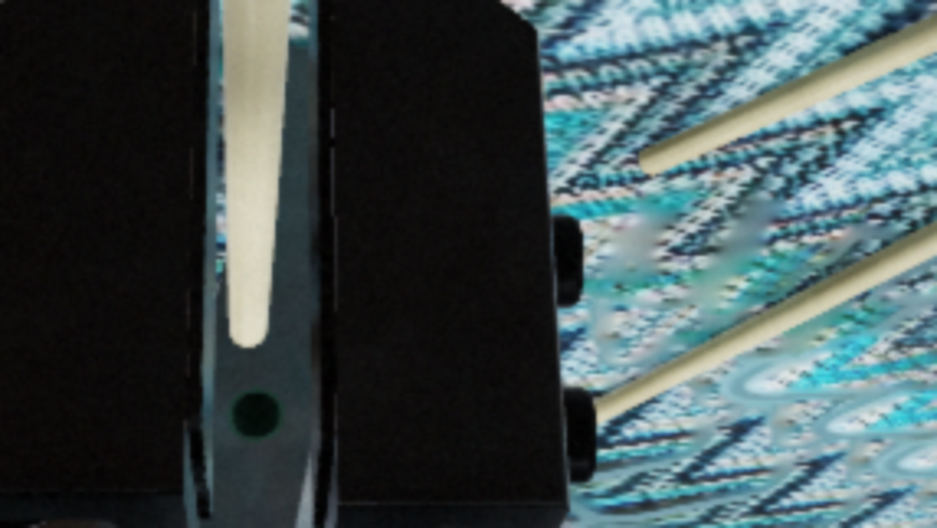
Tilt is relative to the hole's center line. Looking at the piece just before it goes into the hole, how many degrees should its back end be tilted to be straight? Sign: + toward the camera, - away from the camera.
-12°
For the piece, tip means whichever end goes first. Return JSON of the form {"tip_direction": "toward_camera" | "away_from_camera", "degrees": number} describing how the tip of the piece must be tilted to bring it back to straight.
{"tip_direction": "toward_camera", "degrees": 12}
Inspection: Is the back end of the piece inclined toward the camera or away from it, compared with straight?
The back end is inclined 12° toward the camera.
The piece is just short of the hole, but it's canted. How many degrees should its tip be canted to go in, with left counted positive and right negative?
-2°
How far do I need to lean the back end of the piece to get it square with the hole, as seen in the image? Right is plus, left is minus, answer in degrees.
-2°
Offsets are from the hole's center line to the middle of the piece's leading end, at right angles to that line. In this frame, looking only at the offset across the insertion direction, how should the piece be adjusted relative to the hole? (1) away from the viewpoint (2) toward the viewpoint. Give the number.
2
